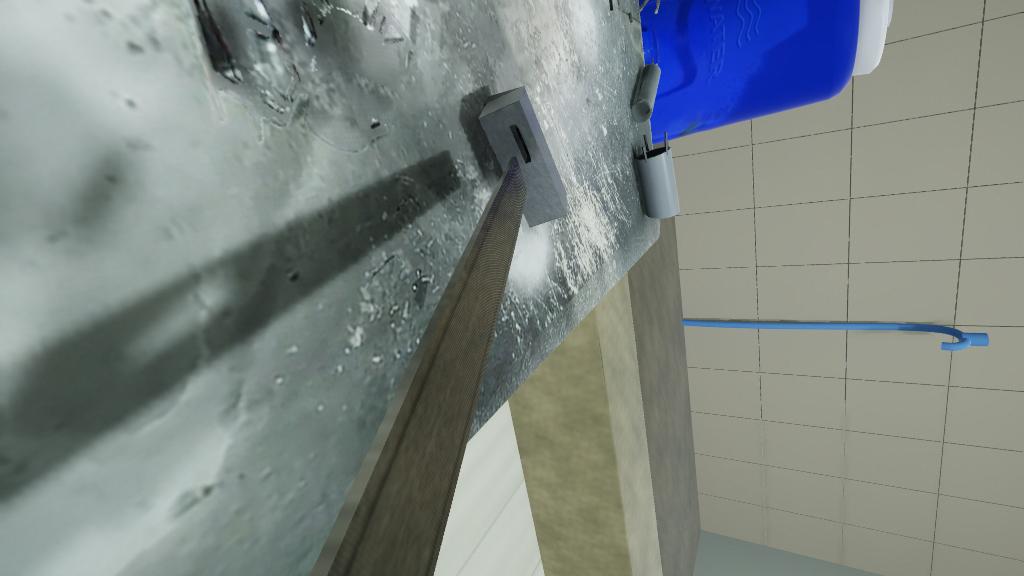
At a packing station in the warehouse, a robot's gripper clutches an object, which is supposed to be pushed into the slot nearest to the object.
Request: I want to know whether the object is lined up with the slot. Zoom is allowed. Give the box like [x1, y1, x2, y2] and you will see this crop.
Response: [450, 100, 590, 240]
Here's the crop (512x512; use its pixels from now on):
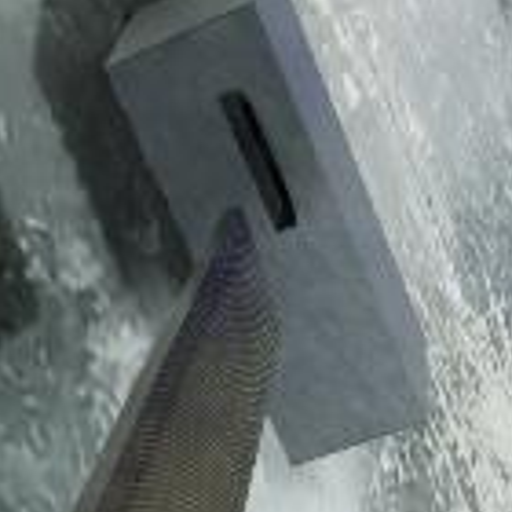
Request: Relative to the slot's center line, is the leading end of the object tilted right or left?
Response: right
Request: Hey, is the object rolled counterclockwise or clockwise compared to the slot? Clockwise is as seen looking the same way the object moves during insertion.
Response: clockwise
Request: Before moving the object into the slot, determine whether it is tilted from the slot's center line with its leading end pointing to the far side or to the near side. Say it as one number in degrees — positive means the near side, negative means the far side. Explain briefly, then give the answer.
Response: Leading end at (256, 276)
50 mm back along its center line: (196, 460)
If it were straight, that would be at (212, 483)
The difference has a component of 18.1 px to the near side
At about 9.42 px/mm, that's 18.1 / 9.42 = 1.9 mm
Its tail end leans asin(1.9 / 50) = 2° that way, so its leading end points to the far side
=> -2
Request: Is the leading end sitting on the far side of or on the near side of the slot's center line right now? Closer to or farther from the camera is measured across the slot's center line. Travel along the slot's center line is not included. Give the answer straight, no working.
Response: far side
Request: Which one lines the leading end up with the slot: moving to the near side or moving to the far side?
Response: near side
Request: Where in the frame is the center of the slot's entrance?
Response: (260, 161)
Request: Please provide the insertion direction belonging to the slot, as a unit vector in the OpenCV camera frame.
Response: [0.10, -0.59, 0.80]
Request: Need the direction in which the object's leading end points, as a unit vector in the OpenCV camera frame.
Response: [0.13, -0.55, 0.82]
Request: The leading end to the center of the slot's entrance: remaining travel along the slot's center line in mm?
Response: 25.7 mm
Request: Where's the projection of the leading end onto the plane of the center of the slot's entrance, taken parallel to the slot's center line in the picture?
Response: (272, 200)
